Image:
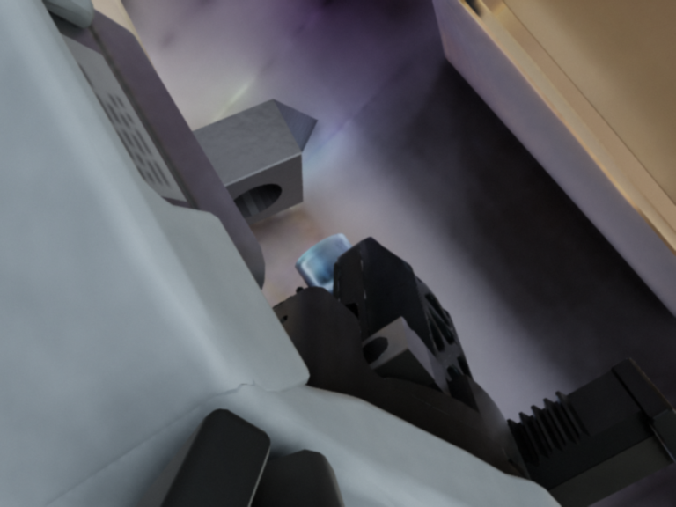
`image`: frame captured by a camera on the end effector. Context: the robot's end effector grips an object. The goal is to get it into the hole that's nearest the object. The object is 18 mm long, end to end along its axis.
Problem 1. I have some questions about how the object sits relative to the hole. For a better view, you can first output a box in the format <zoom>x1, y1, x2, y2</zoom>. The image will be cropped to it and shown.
<zoom>210, 90, 420, 300</zoom>
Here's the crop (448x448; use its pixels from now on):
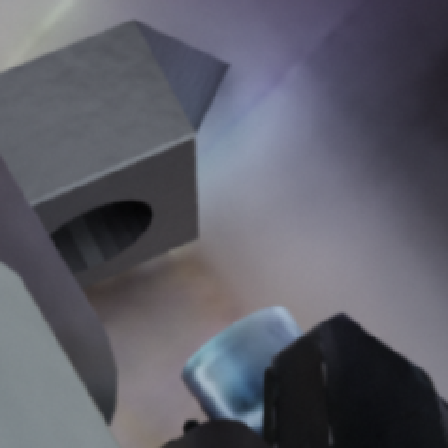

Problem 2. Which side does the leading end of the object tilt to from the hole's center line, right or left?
left

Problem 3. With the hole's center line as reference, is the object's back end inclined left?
no

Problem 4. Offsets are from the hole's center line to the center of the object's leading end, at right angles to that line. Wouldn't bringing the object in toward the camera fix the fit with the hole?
No
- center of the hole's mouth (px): [93, 239]
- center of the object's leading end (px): [233, 344]
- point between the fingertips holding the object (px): [271, 394]
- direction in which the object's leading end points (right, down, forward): [-0.56, -0.78, 0.28]
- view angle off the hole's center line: 66°
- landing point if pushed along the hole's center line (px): [154, 193]
